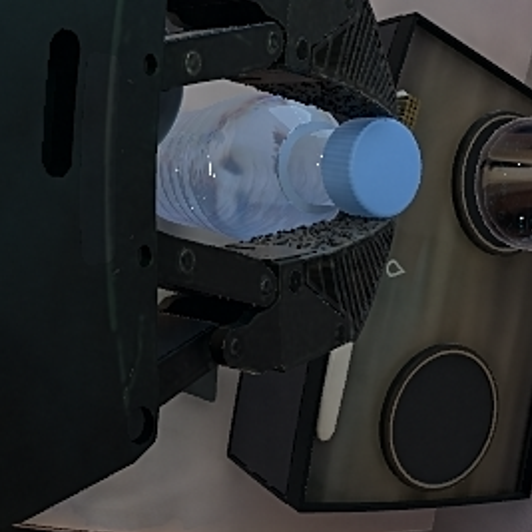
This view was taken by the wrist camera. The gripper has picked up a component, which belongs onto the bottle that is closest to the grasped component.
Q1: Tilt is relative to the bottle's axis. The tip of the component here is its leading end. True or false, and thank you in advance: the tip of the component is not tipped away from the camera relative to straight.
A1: True

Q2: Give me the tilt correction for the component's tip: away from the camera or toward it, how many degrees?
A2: Away from the camera, 6°
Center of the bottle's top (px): x=334, y=167
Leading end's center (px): x=358, y=167
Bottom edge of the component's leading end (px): x=359, y=215
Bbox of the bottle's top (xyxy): [301, 128, 364, 205]
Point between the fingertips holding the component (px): x=380, y=167
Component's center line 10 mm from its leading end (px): x=379, y=167
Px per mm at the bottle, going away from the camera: 2.5
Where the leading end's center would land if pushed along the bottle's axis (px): x=333, y=167
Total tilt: 6°
